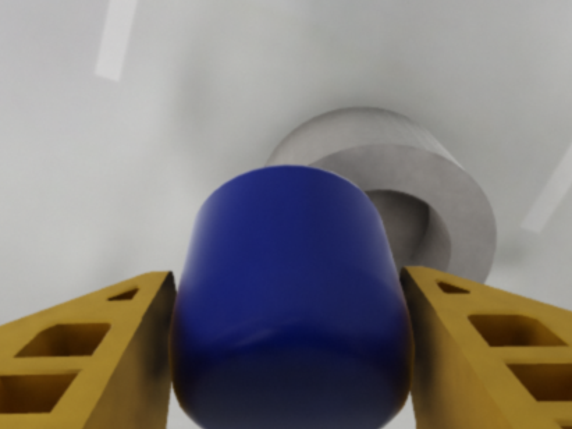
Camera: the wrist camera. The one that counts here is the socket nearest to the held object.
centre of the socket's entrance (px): [374, 257]
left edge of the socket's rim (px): [300, 271]
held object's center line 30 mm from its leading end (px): [290, 358]
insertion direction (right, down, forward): [0.00, -0.35, 0.94]
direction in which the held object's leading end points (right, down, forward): [0.01, -0.53, 0.85]
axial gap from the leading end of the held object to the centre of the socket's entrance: 20 mm
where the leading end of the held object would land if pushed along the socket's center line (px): [284, 193]
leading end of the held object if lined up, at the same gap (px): [392, 306]
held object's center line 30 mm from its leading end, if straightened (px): [292, 335]
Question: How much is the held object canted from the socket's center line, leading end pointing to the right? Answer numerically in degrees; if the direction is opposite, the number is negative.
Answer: 2.8
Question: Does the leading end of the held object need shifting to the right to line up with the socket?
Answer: yes
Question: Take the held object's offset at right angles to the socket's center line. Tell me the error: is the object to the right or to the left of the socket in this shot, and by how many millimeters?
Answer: To the left, 21 millimeters
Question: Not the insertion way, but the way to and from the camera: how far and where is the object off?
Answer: 27 mm too close to the camera
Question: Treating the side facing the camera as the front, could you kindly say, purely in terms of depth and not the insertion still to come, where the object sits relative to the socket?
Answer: In front of it
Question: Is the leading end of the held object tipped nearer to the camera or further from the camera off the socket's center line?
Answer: nearer
